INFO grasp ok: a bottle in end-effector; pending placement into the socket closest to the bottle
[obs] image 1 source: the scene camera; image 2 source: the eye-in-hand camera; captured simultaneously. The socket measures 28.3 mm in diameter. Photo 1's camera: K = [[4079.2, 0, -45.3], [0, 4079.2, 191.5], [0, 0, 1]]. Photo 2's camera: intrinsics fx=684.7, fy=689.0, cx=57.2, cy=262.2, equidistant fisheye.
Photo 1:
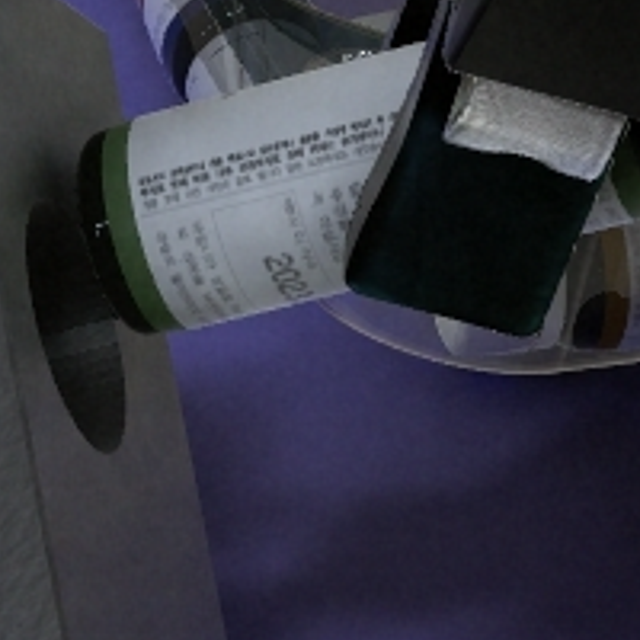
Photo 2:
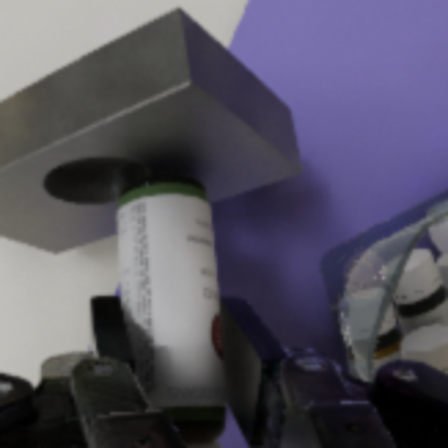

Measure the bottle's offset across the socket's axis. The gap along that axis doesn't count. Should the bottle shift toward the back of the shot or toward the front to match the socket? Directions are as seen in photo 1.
Toward the front
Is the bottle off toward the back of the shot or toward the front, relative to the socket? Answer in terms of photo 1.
Toward the back
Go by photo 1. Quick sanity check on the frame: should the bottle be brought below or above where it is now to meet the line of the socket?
Below
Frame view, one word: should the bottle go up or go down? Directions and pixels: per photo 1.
down
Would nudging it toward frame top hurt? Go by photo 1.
Yes
